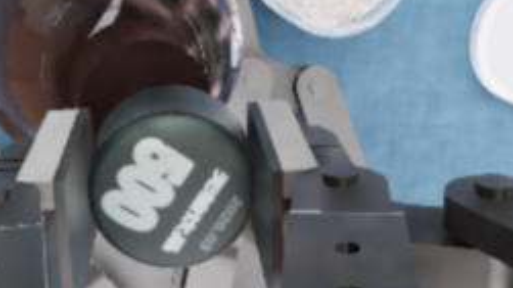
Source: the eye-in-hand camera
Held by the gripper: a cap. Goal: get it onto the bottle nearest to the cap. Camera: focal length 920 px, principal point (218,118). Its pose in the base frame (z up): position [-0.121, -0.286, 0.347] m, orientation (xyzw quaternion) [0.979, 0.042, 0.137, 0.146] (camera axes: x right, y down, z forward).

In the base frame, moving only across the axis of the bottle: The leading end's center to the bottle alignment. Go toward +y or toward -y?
+y
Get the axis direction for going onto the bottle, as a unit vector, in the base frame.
[0.00, 0.00, -1.00]
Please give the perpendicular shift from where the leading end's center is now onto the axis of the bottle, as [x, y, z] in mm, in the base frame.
[-4.5, 8.5, 0.0]
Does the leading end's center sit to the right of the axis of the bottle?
Yes
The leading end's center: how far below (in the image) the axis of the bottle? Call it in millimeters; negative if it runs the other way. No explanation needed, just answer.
+9.0
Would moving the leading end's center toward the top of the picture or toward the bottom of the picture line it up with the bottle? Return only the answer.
Up
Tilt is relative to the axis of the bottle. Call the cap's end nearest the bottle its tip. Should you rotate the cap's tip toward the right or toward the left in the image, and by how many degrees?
Toward the left, 12°
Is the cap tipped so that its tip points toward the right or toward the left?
Its tip points toward the right.
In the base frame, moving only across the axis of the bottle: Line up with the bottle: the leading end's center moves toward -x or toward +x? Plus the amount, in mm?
4.5 mm -x
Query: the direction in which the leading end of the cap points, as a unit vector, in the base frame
[0.20, 0.04, -0.98]
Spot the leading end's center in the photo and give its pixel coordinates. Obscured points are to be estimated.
(171,159)
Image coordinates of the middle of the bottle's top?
(146,104)
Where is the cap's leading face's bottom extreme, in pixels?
(173,230)
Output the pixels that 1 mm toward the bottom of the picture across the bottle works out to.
5.3
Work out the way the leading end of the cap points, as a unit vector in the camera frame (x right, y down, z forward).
[-0.05, -0.32, 0.94]
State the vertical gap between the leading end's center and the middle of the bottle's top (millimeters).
5.1
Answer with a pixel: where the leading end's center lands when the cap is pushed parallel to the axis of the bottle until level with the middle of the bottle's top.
(166,150)
